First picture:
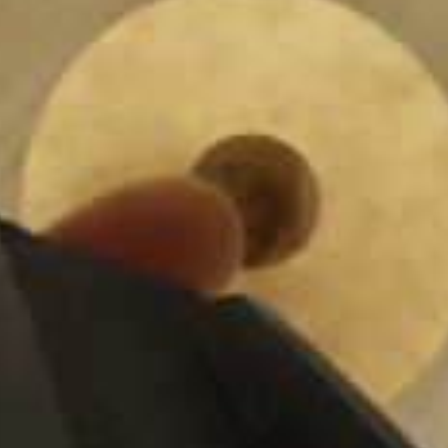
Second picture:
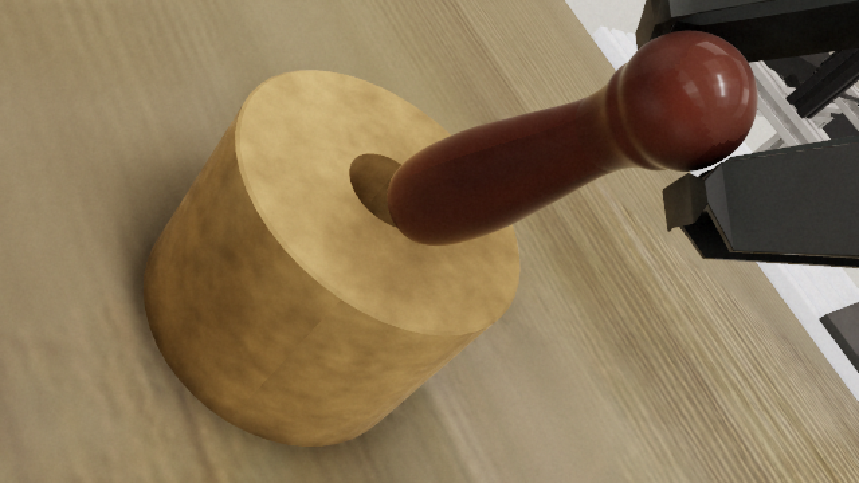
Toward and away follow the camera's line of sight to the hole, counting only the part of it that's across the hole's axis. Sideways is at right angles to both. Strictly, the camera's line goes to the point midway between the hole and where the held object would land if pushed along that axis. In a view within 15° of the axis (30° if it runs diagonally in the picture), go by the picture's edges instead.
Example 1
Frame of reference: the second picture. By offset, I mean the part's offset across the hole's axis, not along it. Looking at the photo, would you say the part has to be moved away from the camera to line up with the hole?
Yes
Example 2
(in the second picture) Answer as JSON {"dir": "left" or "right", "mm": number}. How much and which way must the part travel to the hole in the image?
{"dir": "left", "mm": 6.3}
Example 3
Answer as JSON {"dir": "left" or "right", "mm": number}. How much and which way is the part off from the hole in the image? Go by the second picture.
{"dir": "right", "mm": 6.3}
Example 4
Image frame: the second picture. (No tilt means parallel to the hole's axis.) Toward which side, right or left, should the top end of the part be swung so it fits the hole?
left
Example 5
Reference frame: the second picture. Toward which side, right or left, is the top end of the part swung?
right
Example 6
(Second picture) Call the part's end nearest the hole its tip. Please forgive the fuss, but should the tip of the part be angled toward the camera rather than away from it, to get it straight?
Yes
